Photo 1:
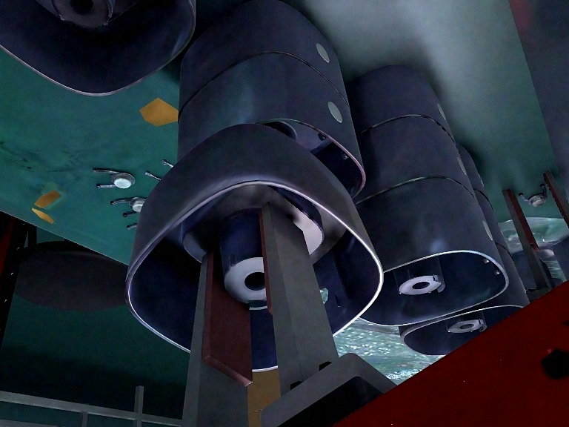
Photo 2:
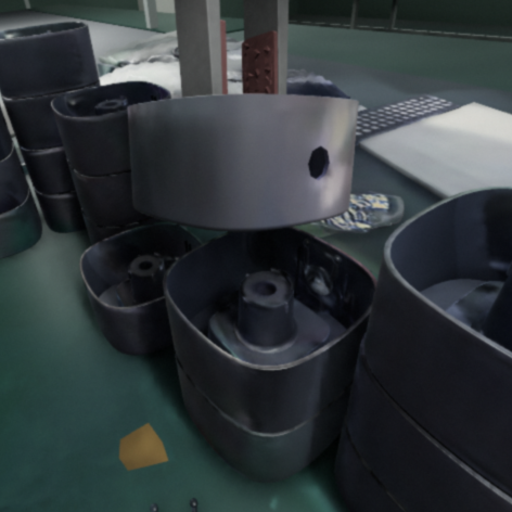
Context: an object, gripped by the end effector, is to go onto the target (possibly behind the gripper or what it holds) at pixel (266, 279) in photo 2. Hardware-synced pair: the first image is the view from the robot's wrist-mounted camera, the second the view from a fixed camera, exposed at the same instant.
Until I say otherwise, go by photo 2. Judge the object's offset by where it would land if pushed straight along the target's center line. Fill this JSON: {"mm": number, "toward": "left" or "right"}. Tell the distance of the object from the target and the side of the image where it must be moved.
{"mm": 13, "toward": "right"}
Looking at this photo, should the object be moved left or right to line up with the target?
It should be moved right.
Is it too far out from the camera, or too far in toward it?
Too far out from the camera, 15 mm.
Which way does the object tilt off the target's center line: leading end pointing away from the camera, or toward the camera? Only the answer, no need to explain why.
toward
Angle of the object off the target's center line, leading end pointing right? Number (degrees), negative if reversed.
-2
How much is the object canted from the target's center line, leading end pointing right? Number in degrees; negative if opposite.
-2
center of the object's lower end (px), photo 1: [249, 220]
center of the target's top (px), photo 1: [272, 186]
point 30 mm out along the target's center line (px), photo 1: [277, 239]
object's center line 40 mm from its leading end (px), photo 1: [257, 285]
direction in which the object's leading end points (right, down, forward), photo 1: [-0.13, -0.58, 0.81]
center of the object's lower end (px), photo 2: [236, 207]
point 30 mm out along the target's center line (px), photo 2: [267, 222]
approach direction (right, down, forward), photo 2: [0.09, 0.83, 0.55]
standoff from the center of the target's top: 28 mm
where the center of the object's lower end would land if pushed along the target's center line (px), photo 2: [238, 258]
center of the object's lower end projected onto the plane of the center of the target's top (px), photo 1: [246, 168]
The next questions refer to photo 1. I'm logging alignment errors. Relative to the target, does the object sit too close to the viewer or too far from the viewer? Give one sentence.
It sits too close to the viewer.
